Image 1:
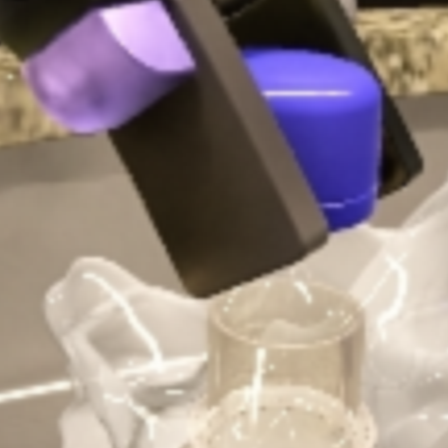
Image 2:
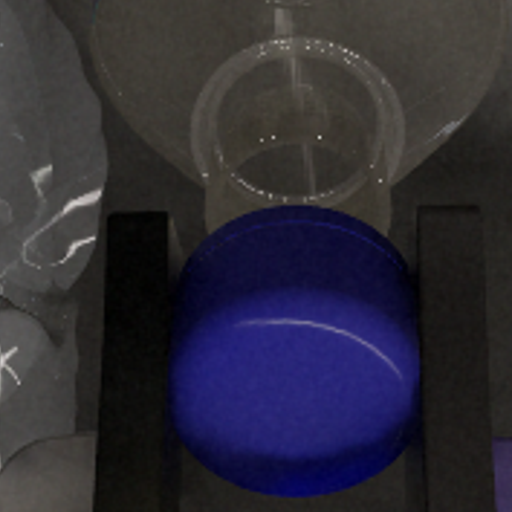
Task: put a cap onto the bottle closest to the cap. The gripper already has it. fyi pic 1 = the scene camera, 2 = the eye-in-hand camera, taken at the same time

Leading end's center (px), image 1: (276,196)
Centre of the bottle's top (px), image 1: (286,311)
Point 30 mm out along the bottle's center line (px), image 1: (287,121)
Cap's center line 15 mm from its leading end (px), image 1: (281,98)
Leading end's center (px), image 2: (295,311)
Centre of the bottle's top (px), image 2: (297,215)
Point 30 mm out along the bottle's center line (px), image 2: (298,360)
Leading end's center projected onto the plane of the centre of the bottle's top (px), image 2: (294,228)
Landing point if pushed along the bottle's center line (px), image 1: (275,307)
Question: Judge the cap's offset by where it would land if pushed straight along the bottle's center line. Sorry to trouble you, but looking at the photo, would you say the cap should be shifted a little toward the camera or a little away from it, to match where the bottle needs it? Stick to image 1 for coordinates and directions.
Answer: toward
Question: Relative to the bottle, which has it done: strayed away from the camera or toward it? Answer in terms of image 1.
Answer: away
